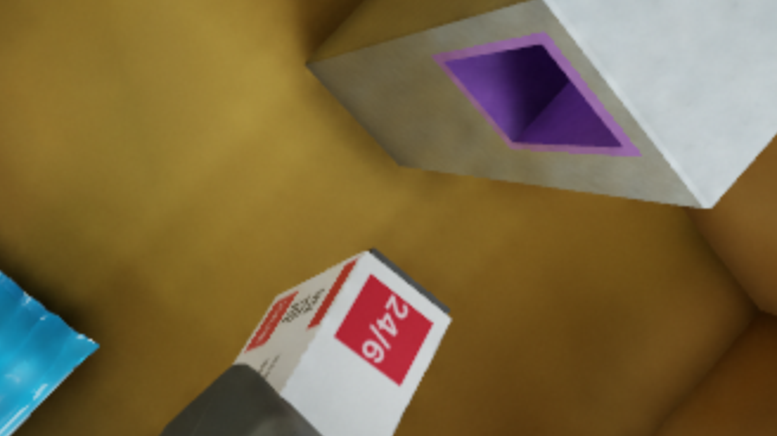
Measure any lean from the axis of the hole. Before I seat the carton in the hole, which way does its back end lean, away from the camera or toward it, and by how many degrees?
Toward the camera, by 23 degrees.
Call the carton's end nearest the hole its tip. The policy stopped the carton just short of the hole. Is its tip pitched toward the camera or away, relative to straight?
Its tip is pitched away from the camera.
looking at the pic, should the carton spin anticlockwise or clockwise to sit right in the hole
clockwise
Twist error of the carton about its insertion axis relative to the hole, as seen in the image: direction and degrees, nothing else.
counterclockwise 5°
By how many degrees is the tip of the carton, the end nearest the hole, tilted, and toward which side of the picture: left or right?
11° to the left
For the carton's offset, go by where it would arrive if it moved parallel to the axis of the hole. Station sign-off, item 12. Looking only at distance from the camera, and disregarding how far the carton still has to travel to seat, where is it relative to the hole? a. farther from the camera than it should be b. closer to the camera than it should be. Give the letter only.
a
